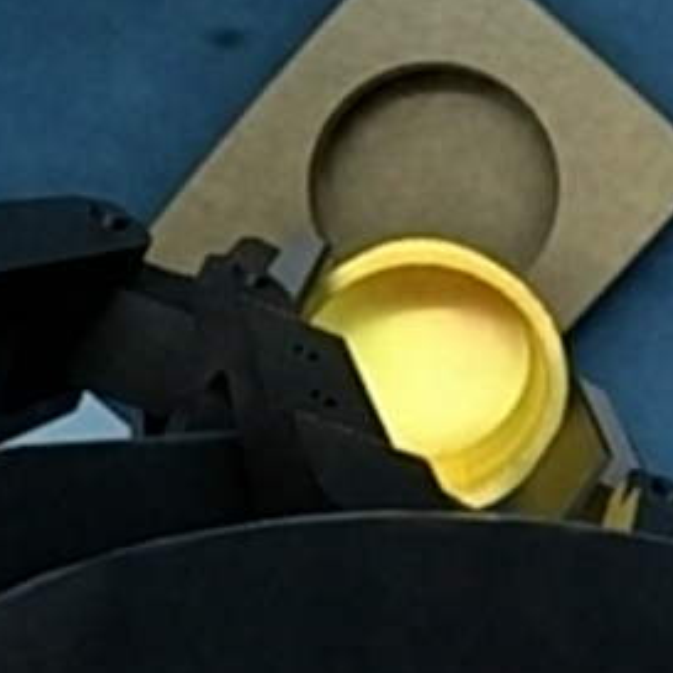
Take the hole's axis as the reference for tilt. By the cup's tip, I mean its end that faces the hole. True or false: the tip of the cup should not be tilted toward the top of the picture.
True

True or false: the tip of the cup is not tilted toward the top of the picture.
False

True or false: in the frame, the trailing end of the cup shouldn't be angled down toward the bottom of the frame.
True

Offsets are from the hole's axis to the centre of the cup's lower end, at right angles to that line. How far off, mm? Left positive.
1.4 mm

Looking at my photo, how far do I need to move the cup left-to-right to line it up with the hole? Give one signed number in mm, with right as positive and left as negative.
+1.4 mm

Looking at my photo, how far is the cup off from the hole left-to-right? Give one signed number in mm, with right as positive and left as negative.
-1.4 mm

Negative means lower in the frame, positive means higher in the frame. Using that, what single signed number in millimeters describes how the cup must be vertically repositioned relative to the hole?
+29.2 mm

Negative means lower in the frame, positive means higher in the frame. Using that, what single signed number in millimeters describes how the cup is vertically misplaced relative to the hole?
-29.2 mm

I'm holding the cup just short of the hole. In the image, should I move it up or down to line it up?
up

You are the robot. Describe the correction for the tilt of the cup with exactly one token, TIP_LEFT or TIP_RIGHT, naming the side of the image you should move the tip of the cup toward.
TIP_RIGHT

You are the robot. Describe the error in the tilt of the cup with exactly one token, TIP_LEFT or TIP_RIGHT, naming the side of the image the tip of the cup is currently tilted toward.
TIP_LEFT

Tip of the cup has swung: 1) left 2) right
1
